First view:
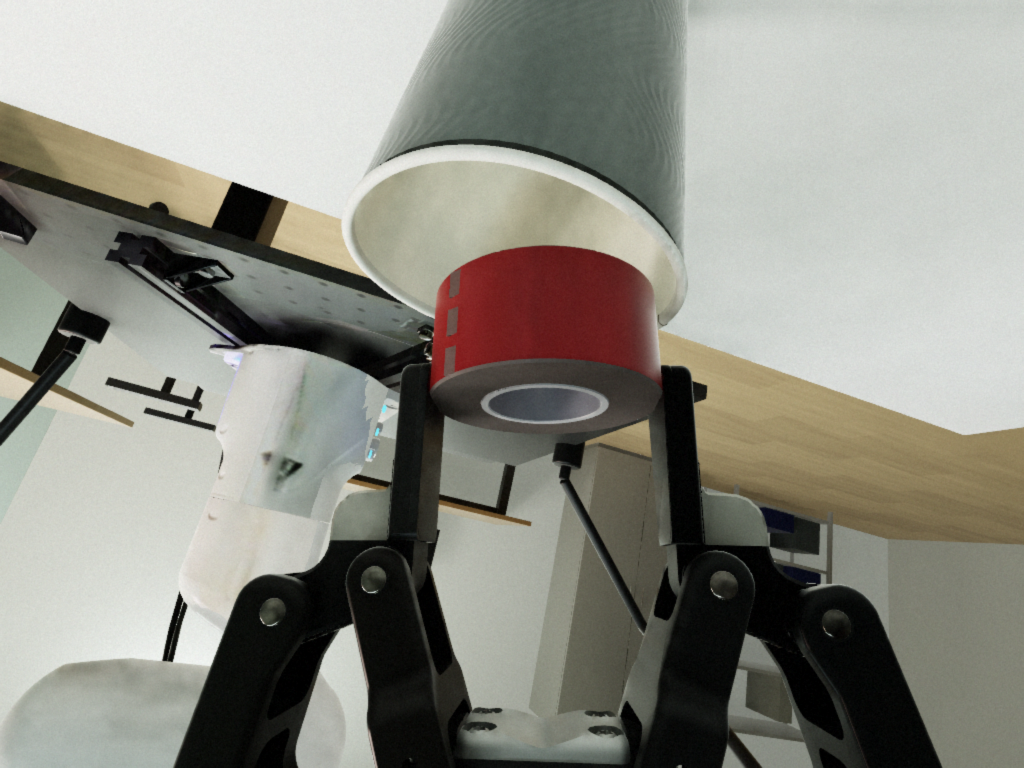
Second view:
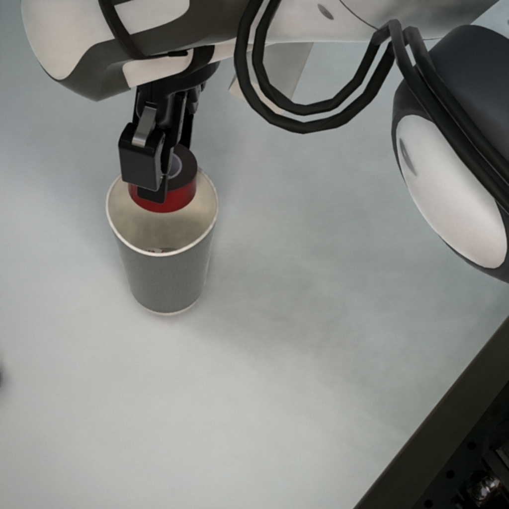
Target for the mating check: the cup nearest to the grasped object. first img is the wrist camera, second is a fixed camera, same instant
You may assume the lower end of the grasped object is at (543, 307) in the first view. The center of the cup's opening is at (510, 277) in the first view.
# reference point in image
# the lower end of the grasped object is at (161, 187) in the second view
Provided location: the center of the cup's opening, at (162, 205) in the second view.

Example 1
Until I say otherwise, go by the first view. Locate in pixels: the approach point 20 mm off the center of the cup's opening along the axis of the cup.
(494, 347)
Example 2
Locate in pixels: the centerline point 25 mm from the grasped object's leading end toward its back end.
(543, 403)
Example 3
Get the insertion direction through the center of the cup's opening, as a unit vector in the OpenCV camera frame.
[0.20, -0.93, 0.31]
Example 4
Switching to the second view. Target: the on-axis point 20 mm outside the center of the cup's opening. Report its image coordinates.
(161, 192)
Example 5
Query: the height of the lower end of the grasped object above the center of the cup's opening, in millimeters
8.8 mm
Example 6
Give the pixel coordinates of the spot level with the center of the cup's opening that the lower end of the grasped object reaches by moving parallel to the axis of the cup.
(162, 192)
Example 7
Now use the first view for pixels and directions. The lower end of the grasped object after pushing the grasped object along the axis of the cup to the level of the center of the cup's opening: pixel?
(549, 276)
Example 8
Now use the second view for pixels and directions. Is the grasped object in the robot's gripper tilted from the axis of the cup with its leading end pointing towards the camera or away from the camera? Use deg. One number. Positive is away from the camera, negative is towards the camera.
-10
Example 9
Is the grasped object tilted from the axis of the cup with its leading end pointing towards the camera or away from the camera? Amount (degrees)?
towards, 10°
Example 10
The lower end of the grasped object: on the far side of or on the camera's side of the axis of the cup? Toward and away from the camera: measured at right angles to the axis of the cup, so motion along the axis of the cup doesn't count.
far side
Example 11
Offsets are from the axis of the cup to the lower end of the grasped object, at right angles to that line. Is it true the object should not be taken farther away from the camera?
Yes
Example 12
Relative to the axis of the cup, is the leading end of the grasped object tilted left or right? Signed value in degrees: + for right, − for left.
-3
